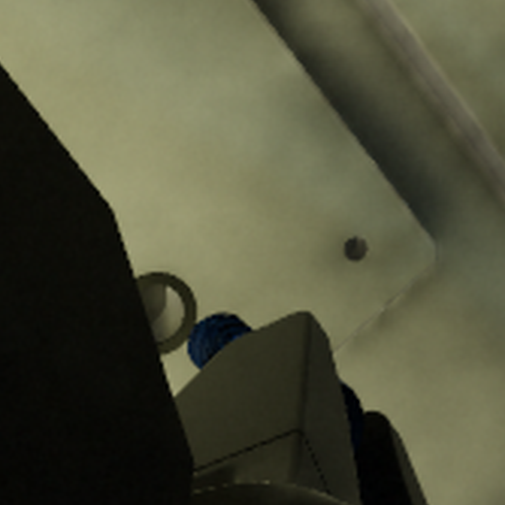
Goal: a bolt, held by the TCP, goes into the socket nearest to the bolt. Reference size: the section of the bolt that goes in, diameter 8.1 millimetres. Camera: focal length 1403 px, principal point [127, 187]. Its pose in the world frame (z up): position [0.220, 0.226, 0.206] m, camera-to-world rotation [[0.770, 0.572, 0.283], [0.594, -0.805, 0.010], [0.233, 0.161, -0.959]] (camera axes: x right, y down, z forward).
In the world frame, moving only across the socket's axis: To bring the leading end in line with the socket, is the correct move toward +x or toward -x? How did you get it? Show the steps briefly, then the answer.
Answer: Move to the right ≈ -0.5 mm, along [0.79, 0.61, 0.00]
Move toward the bottom of the picture ≈ 3.8 mm, along [0.61, -0.79, 0.00]
x: -0.5 × 0.79 + 3.8 × 0.61 = 1.9 mm
Answer: +x

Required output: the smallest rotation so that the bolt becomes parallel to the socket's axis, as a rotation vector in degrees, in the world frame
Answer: [-2, -6, 0]

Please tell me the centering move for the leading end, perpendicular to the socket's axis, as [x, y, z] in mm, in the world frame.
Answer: [2.0, -3.3, 0.0]

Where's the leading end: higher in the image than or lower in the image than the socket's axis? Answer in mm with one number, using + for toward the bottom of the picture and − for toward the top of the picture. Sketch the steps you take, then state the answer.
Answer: Leading end at [216, 341], socket at [155, 314]
Gap along the axis ≈ 28.5 mm
Pushed straight in, it lands at [158, 288]
Its miss has a component of 25.7 px toward the top of the picture
Scale that way ≈ 6.74 px/mm
Offset = 25.7 / 6.74 = 3.8 mm
Answer: -3.8

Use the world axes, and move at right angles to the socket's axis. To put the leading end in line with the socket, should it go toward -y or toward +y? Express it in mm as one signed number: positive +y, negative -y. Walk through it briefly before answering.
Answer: Move to the right ≈ -0.5 mm, along [0.79, 0.61, 0.00]
Move toward the bottom of the picture ≈ 3.8 mm, along [0.61, -0.79, 0.00]
y: -0.5 × 0.61 + 3.8 × -0.79 = -3.3 mm
Answer: -3.3
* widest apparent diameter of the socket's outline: 61 px
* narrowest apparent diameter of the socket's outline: 56 px
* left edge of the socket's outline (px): [125, 316]
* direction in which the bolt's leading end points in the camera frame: [-0.30, -0.24, 0.92]
